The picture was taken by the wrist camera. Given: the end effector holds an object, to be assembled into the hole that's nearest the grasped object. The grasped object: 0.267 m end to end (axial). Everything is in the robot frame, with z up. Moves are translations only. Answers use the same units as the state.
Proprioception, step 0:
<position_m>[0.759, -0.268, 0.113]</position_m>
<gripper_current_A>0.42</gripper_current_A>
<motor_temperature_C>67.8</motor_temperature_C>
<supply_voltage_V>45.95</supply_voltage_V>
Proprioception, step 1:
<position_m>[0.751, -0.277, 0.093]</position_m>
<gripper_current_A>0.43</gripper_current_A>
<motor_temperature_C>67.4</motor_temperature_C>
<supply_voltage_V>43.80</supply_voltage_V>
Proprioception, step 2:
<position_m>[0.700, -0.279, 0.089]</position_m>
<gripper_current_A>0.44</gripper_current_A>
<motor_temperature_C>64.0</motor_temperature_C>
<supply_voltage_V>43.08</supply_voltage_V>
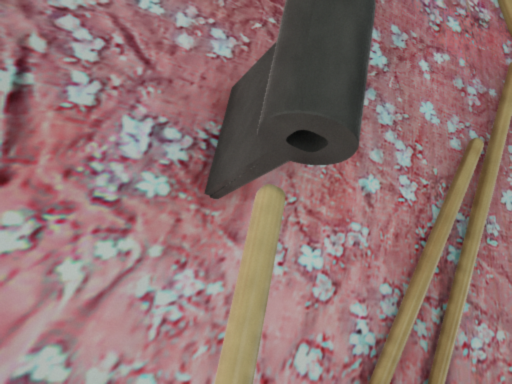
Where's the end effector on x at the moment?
0.700 m
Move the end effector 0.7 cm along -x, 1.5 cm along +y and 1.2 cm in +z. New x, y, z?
[0.693, -0.264, 0.101]
